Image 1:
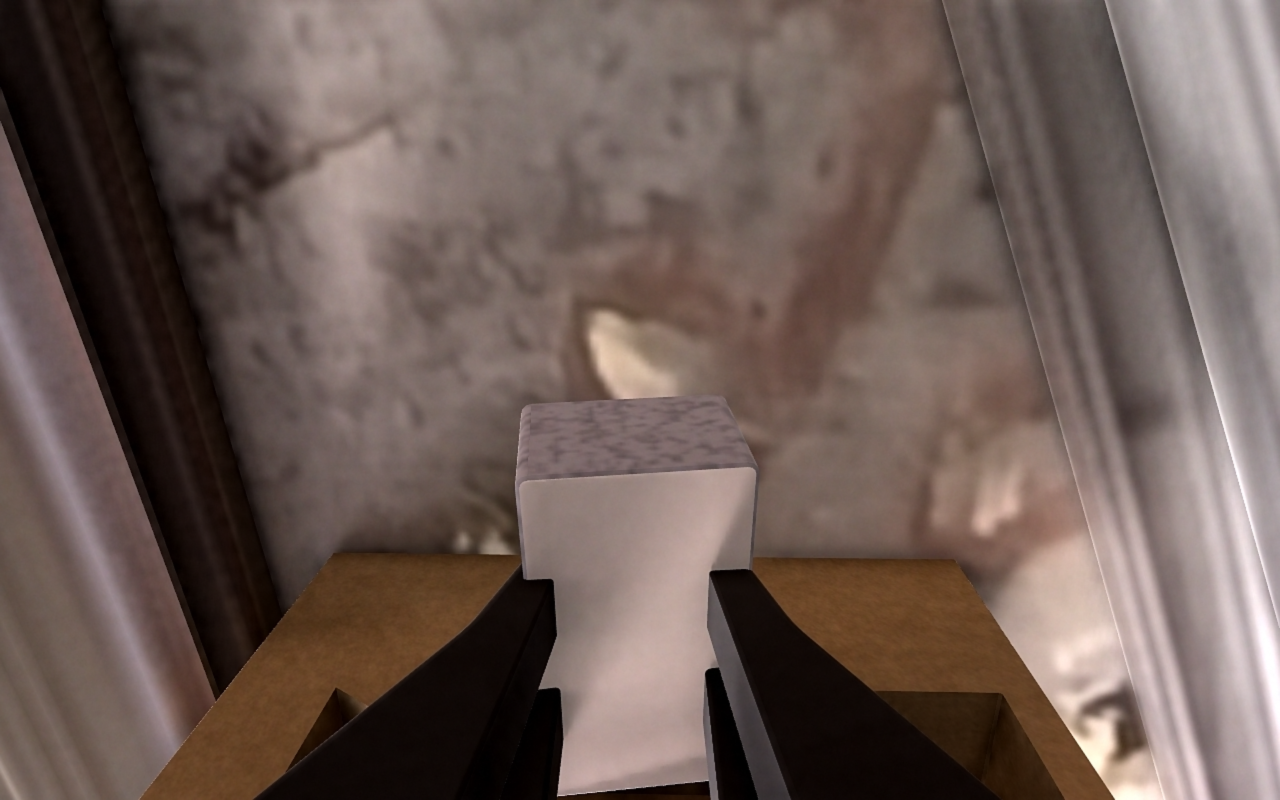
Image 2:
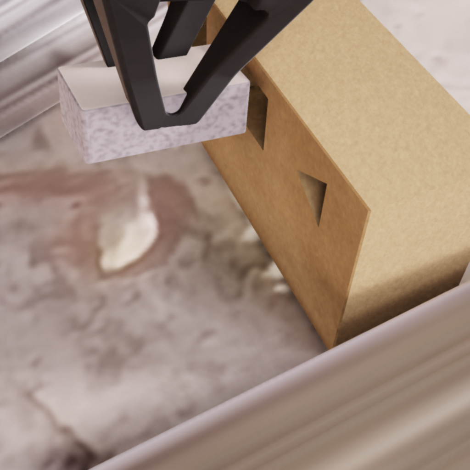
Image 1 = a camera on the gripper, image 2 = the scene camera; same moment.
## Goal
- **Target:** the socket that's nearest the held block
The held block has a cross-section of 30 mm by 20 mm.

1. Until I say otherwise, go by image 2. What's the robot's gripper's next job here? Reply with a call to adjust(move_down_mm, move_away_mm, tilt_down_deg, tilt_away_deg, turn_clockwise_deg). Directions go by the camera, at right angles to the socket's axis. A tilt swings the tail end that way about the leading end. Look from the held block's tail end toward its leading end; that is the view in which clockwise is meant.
adjust(4.3, 3.2, 5, 3, 8)

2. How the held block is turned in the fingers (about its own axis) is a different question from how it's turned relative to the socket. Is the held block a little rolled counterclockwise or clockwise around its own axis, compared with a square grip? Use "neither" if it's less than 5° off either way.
Counterclockwise
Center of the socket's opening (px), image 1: x=633, y=735
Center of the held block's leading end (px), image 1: x=634, y=734
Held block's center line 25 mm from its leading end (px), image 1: x=633, y=620
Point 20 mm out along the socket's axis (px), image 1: x=632, y=642
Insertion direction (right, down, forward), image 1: [0.01, 0.94, 0.35]
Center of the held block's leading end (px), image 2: x=231, y=87
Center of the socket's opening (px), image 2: x=244, y=96
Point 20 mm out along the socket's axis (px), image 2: x=193, y=110
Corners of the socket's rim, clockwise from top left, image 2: x=226, y=41, x=268, y=98, x=263, y=150, x=224, y=93
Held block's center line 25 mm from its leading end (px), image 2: x=164, y=98
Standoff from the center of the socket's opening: 5 mm
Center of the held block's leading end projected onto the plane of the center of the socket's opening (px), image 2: x=244, y=83
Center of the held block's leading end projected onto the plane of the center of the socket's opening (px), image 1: x=635, y=759

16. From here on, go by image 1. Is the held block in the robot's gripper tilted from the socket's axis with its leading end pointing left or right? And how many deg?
0°

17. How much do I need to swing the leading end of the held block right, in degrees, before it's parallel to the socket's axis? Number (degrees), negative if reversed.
0
